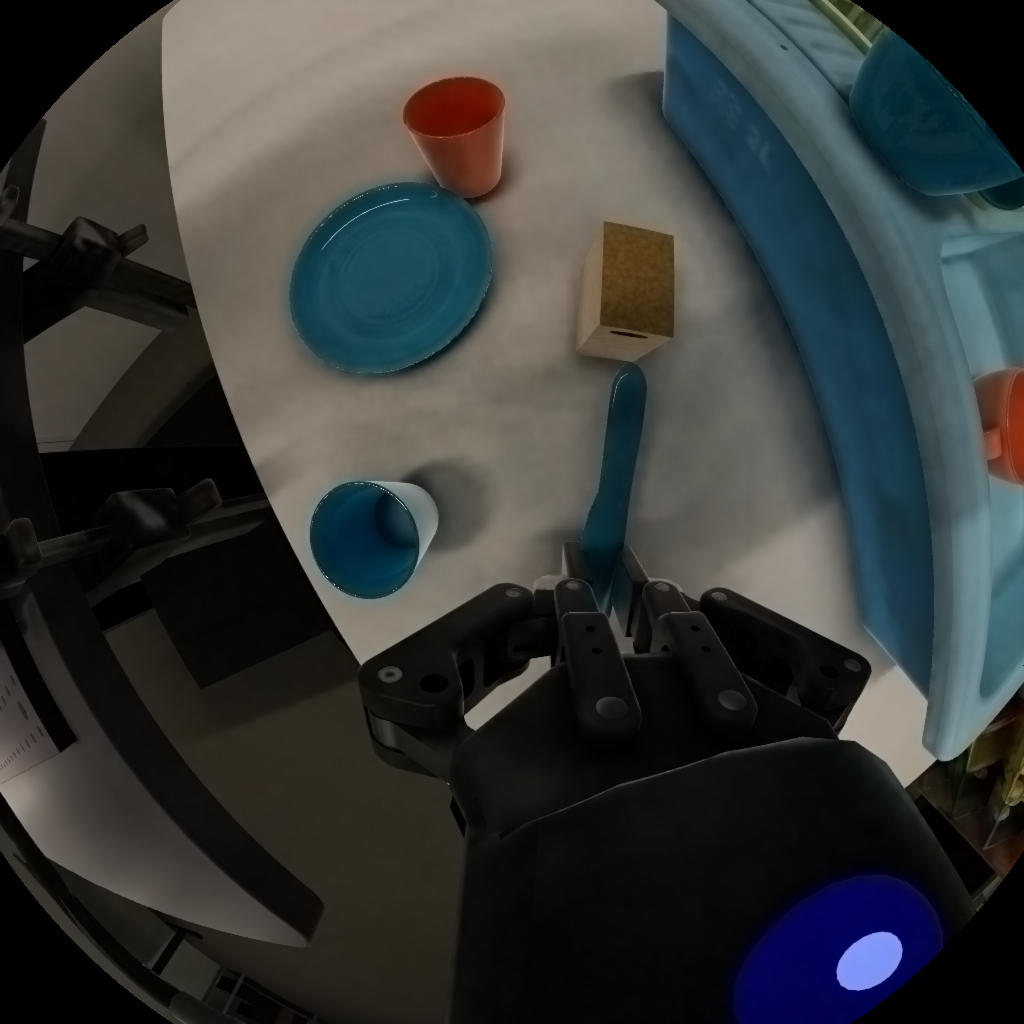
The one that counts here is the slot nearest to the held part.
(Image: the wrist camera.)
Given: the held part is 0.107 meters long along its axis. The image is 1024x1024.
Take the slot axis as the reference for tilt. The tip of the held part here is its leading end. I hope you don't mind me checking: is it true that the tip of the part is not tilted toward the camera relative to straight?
No

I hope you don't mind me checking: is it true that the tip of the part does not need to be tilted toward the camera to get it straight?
Yes

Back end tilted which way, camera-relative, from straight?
Away from the camera.

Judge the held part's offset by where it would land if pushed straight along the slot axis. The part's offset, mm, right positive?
2 mm

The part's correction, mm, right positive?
-2 mm

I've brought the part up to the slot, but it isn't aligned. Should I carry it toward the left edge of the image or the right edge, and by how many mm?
The left edge, 2 mm

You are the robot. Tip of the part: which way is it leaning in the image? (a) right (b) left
a
